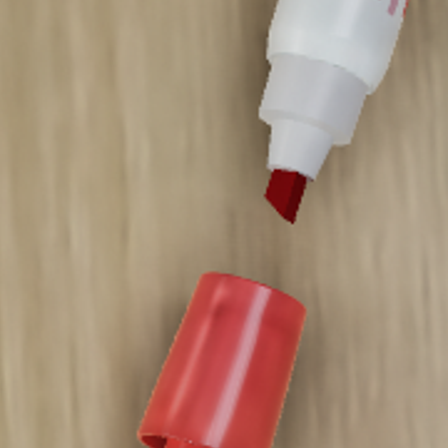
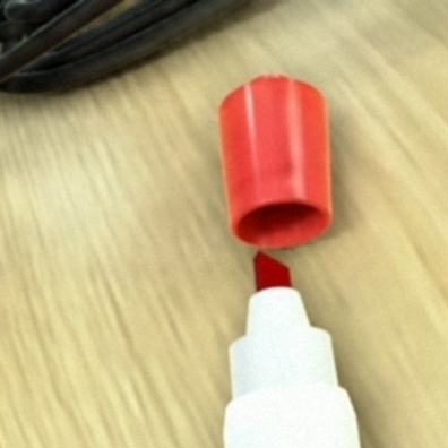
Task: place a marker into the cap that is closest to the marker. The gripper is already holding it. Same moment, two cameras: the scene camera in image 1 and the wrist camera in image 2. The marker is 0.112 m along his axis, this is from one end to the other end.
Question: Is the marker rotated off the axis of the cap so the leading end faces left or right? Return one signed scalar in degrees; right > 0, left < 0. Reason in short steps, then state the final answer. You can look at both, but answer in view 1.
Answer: Leading end at (281, 220)
20 mm back along its center line: (324, 78)
If it were straight, that would be at (327, 79)
The difference has a component of 3.0 px left
At about 7.58 px/mm, that's 3.0 / 7.58 = 0.4 mm
Its back end leans asin(0.4 / 20) = 1° that way, so its leading end points right
Final answer: 1
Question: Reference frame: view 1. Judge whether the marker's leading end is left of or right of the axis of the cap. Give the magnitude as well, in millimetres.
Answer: 0.3 mm right
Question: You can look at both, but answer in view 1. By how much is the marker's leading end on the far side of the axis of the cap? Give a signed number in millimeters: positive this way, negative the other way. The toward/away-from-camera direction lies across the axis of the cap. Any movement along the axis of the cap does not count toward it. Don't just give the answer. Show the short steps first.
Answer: View 1: leading end at (281, 220), cap at (254, 292)
View 2: leading end at (264, 254), cap at (280, 225)
Let g be the gap along the axis, d the offset away from view 1's camera, and s the offset to the right in view 1
s ≈ 0.3 mm
In view 1 it looks 10.1 mm out along the axis: 0.98 g - 0.18 d = 10.1
In view 2 it looks 3.8 mm out along the axis: 0.86 g + 0.48 d + 0.13 s = 3.8
Solving: g = 8.8 mm, d = -8.0 mm
Final answer: -8.0
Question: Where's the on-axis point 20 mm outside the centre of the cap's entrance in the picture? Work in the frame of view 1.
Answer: (300, 152)
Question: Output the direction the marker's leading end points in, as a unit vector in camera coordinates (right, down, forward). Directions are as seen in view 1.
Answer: [-0.28, 0.95, -0.14]
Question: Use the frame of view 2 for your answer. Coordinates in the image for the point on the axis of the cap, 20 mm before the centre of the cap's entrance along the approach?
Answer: (291, 347)
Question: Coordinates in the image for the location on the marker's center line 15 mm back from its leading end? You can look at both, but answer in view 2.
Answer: (275, 358)
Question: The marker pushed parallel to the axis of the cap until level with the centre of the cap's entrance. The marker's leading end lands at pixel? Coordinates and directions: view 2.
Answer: (260, 201)
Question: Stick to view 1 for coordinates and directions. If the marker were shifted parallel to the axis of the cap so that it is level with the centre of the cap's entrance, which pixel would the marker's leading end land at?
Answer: (260, 282)
